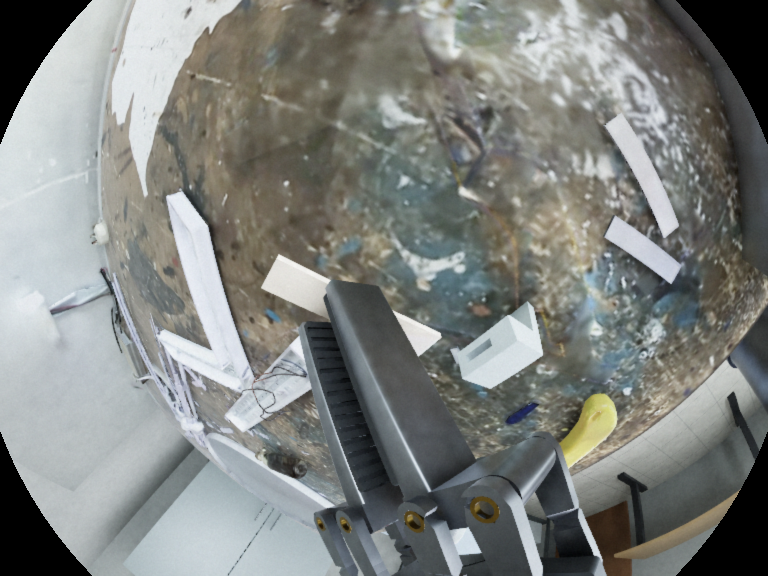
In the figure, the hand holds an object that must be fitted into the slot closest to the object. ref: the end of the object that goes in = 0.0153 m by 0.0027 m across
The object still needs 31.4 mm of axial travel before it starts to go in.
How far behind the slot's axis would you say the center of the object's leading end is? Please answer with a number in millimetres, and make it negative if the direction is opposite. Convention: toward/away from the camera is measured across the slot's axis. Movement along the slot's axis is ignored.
-2.5
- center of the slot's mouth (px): [478, 350]
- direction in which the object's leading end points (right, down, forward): [0.83, 0.43, 0.36]
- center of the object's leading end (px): [429, 345]
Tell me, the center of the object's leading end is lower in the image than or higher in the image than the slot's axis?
lower
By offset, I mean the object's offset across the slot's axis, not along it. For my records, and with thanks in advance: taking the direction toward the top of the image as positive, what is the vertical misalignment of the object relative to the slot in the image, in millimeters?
-6.9 mm
